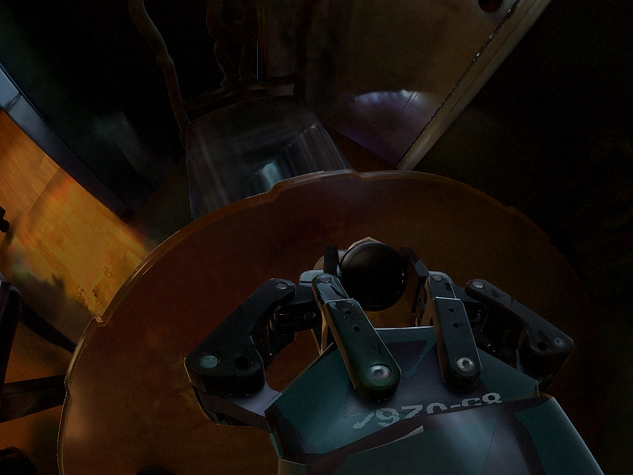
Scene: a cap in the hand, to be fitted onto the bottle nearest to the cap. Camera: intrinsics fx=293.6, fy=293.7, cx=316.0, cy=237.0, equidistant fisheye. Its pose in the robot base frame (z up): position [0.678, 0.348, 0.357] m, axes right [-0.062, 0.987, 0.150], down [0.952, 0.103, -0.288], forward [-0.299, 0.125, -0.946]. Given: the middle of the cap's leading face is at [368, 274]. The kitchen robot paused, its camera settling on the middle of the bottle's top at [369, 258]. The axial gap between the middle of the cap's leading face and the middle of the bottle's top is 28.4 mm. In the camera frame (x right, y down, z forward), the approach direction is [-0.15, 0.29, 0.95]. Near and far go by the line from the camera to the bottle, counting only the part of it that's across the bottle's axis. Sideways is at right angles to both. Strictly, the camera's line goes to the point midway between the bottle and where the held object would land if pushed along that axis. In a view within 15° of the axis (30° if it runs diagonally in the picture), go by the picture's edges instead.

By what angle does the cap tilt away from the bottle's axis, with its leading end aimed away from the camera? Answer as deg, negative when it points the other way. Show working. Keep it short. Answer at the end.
Leading end at [368, 274]
10 mm back along its center line: [372, 275]
If it were straight, that would be at [374, 270]
The difference has a component of 4.2 px toward the camera
At about 1.77 px/mm, that's 4.2 / 1.77 = 2.4 mm
Its rear end leans asin(2.4 / 10) = 14° that way, so its leading end points away from the camera
Answer: 14
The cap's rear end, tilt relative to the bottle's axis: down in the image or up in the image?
down
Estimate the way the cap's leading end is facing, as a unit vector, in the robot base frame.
[-0.26, 0.11, -0.96]
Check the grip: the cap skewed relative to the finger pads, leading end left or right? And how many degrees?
1° left
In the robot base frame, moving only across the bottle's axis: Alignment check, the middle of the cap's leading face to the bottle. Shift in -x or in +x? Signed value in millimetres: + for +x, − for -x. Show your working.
Move down in the image ≈ -7.8 mm, along [0.82, 0.57, 0.00]
Move away from the camera ≈ 17.9 mm, along [-0.57, 0.82, 0.00]
x: -7.8 × 0.82 + 17.9 × -0.57 = -16.6 mm
Answer: -16.6
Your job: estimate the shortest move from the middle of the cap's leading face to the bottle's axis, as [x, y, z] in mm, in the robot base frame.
[-16.6, 10.2, 0.0]
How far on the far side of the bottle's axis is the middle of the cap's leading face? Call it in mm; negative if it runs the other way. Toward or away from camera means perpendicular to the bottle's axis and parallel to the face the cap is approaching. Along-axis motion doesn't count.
-17.9
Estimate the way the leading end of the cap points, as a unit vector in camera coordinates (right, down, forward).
[-0.02, 0.04, 1.00]
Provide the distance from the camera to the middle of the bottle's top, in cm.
19.7 cm
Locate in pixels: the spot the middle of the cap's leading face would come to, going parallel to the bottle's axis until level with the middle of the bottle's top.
[354, 281]
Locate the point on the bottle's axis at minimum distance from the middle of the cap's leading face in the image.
[385, 247]
